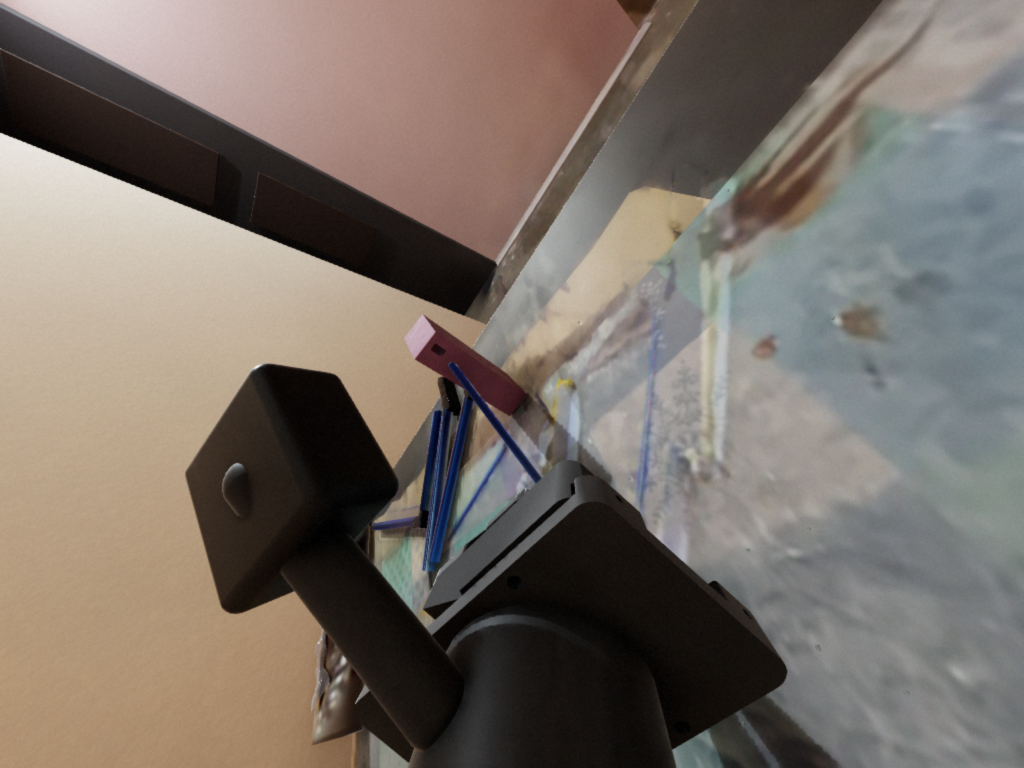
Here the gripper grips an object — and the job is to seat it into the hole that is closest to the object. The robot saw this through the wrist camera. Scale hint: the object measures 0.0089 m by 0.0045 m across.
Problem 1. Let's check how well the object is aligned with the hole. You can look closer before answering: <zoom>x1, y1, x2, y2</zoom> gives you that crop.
<zoom>400, 310, 500, 410</zoom>
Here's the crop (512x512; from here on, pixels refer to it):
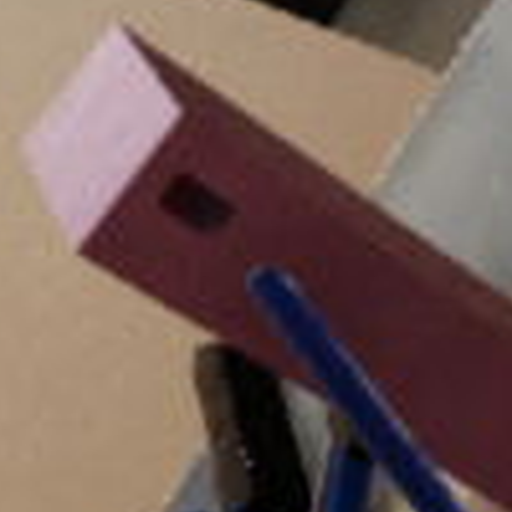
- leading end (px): [270, 284]
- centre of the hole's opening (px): [196, 206]
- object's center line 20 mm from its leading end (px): [347, 387]
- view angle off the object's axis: 54.9°
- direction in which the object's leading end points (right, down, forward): [-0.57, -0.69, 0.45]
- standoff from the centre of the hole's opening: 15 mm
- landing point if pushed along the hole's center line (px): [241, 242]

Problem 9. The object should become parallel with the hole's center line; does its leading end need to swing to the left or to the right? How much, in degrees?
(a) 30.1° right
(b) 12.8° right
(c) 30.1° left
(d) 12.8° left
b

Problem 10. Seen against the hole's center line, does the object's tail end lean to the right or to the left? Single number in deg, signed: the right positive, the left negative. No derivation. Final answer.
12.8

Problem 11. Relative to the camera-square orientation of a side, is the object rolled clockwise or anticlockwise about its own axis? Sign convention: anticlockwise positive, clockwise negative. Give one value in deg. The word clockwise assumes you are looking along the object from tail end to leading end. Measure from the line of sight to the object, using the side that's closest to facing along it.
6.7

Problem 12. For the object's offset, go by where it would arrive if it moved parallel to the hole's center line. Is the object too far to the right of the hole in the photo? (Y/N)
Y

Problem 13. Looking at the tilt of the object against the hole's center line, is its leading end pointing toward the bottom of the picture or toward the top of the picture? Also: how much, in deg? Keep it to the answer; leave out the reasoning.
22.1° up

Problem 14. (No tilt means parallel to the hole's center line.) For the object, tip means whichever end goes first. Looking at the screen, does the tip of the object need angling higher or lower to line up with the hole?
Lower

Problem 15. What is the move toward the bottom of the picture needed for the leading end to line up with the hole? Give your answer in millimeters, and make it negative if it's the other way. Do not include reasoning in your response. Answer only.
-7

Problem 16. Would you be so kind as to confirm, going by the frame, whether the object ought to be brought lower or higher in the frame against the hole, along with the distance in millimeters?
Higher, 7 mm
